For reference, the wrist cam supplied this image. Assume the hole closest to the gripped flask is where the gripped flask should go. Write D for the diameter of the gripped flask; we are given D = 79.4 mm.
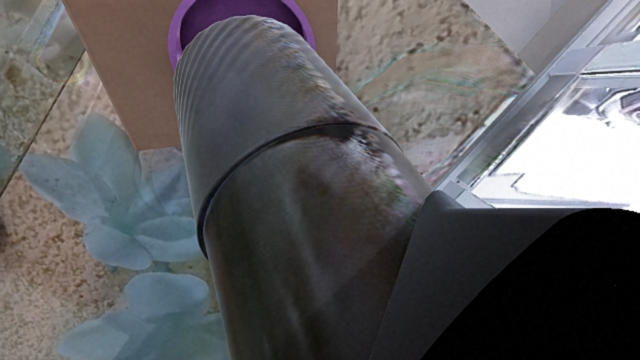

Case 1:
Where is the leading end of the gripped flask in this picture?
(252,93)
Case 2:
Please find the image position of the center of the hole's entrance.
(246,59)
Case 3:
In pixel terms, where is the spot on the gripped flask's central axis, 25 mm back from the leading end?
(263,116)
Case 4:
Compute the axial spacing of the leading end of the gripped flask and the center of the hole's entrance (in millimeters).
38.6
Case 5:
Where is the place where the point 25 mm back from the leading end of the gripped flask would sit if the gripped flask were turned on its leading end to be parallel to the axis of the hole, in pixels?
(254,116)
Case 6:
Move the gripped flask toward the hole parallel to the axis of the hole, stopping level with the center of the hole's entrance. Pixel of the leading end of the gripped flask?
(249,64)
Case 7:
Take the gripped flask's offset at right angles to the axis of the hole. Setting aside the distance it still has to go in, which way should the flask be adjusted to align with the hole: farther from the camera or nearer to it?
Nearer
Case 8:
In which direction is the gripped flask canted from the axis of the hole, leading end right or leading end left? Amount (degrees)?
10.3 deg left
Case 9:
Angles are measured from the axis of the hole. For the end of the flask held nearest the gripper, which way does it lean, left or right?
right
